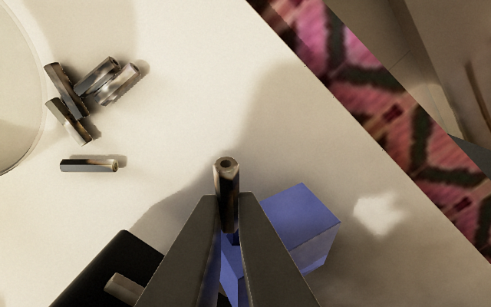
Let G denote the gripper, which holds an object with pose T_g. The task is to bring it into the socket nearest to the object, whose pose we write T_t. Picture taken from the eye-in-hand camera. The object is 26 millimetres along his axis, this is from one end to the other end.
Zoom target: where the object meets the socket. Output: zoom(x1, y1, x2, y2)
zoom(170, 140, 300, 270)
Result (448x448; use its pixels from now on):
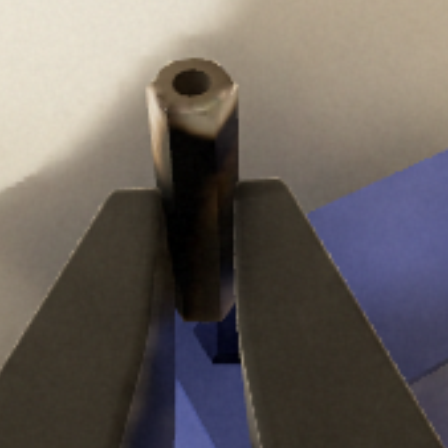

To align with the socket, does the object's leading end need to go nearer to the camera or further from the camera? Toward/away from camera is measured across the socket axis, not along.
further

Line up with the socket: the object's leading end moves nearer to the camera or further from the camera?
further

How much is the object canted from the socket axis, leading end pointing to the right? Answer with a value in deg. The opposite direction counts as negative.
0

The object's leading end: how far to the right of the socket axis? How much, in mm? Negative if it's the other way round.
-2.9

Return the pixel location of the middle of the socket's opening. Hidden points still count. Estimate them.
(236, 329)

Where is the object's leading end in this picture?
(203, 296)

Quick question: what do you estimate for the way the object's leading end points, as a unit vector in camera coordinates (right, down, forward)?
[-0.01, 0.75, 0.66]

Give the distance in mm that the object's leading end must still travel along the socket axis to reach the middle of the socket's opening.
8.7 mm

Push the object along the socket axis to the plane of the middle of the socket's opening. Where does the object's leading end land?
(205, 349)

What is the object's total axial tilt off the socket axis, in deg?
0
